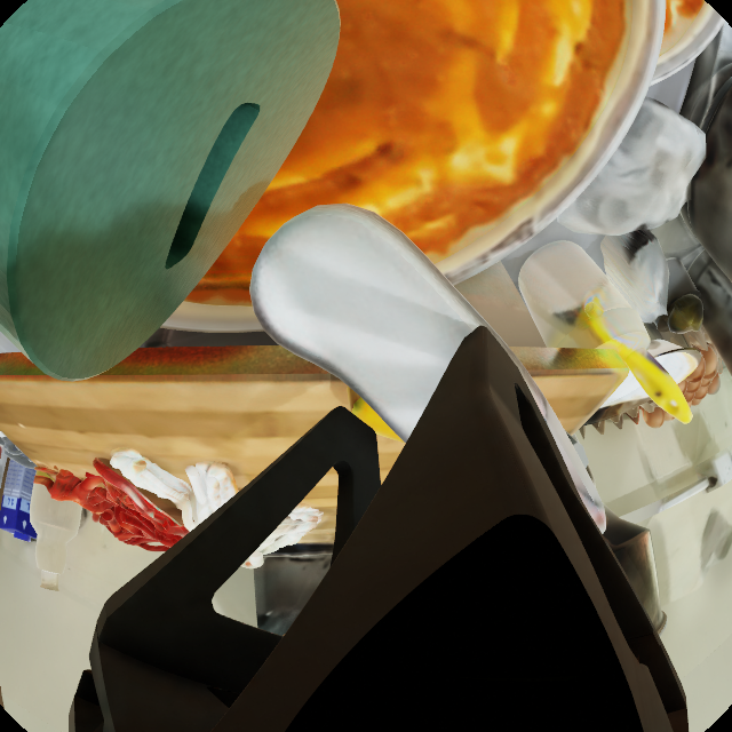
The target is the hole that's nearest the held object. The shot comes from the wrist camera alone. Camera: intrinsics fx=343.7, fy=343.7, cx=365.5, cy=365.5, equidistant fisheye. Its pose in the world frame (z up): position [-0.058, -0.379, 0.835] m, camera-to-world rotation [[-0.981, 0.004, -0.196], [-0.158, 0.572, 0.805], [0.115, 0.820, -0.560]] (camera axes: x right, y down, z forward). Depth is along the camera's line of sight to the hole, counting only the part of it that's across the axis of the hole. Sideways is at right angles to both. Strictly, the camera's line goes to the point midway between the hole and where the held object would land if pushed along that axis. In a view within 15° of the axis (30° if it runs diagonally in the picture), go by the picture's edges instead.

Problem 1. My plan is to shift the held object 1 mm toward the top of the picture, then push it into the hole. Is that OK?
No. That move goes the wrong way. Tilt the held object's back end 12° toward the top of the picture, pivoting on its leading end. Twist it 10° clockwise, as seen from its back end. Move the held object 1 mm toward the bottom of the picture. Then slide it straight in.
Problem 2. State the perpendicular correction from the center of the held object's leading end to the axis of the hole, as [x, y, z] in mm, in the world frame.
[0.3, 0.6, -0.1]
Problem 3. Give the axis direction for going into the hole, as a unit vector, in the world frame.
[0.83, -0.41, -0.37]
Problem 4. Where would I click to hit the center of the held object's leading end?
(276, 233)
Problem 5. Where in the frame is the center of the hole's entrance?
(205, 190)
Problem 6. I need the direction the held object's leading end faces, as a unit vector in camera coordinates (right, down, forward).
[-0.65, -0.68, -0.33]
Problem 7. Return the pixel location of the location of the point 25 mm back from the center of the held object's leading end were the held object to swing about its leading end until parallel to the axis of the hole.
(372, 300)
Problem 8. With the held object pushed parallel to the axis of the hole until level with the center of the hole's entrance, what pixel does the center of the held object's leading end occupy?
(206, 187)
